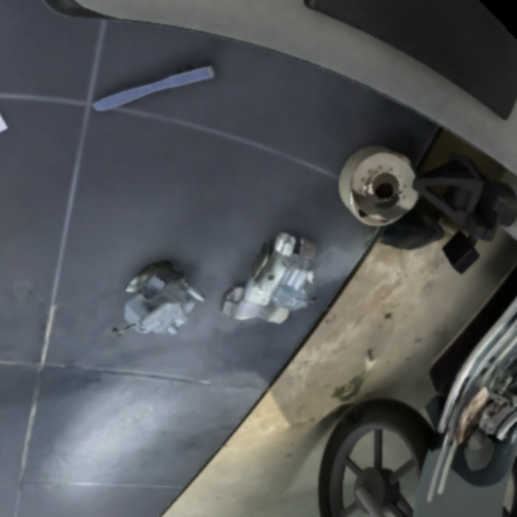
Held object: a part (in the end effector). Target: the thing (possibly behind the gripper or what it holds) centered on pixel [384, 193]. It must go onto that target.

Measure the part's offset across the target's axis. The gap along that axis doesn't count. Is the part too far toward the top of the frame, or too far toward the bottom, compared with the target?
Too far toward the top

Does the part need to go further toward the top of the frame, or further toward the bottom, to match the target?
Further toward the bottom

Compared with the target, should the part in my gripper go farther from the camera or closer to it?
It should go farther from the camera.

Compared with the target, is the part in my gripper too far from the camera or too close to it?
It's too close to the camera.

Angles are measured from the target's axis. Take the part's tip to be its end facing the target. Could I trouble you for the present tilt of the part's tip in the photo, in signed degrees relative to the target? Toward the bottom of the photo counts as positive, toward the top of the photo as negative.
-7.2°

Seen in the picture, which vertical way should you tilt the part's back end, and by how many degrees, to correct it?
Up, 7.2°

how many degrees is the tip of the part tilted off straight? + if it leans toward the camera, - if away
-8.9°

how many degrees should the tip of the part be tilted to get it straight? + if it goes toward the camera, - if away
+8.9°

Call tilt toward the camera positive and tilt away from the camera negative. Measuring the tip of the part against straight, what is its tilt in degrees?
-8.9°
